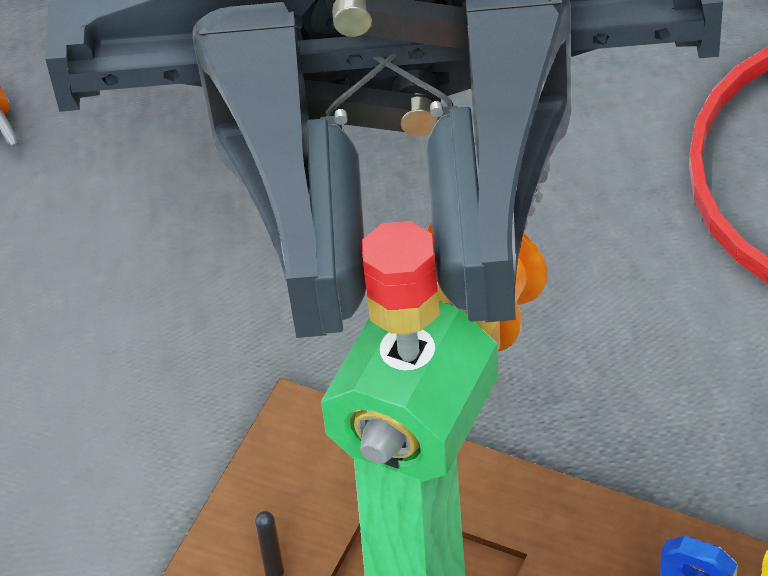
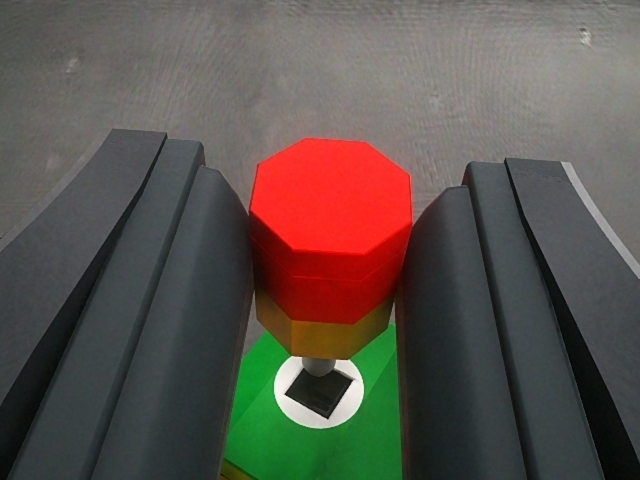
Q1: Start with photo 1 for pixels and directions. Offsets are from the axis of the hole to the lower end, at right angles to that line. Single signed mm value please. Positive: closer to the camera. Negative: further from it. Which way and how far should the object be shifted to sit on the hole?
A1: -3.0
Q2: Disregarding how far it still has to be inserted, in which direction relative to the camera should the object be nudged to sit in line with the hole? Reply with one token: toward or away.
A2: away
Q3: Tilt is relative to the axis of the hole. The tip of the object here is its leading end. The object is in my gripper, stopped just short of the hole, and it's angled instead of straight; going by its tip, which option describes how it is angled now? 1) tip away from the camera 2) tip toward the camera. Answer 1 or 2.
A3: 2
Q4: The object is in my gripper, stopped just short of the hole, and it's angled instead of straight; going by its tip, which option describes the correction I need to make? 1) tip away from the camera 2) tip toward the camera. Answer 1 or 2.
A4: 1
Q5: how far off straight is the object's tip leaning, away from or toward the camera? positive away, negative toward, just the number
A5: -5°
